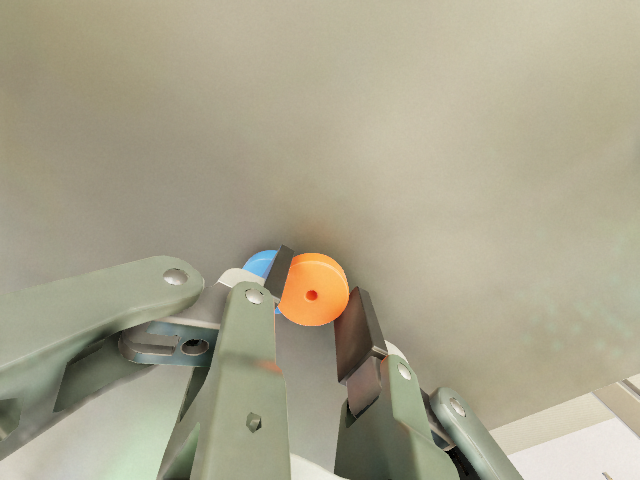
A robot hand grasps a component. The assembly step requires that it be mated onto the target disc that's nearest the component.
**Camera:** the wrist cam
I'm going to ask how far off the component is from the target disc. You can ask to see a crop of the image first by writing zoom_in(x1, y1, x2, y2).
zoom_in(180, 140, 470, 430)
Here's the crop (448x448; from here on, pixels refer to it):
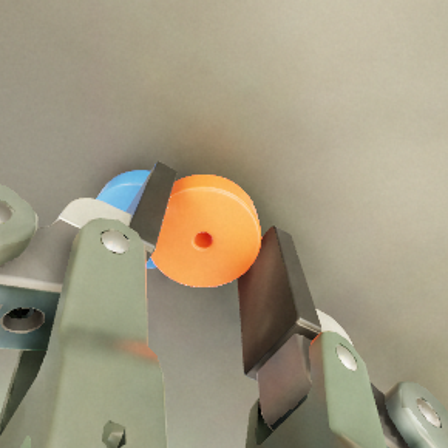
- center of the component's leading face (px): [203, 223]
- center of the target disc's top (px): [141, 229]
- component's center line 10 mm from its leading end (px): [203, 241]
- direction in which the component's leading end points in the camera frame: [-0.01, -0.36, 0.93]
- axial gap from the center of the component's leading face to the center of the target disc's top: 2 mm
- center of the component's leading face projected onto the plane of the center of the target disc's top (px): [204, 219]

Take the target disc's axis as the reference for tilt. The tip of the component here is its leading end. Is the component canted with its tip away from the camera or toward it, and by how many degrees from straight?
Tip away from the camera, 3°

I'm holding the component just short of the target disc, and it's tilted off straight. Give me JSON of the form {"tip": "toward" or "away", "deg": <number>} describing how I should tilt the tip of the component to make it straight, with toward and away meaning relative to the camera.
{"tip": "toward", "deg": 3}

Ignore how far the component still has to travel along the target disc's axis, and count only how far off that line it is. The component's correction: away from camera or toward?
Away from the camera.

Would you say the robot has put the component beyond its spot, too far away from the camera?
No

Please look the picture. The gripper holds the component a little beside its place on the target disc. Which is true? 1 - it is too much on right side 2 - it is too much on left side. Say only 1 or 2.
1

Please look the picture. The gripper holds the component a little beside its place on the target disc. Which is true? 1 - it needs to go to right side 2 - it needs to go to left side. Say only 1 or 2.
2
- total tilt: 4°
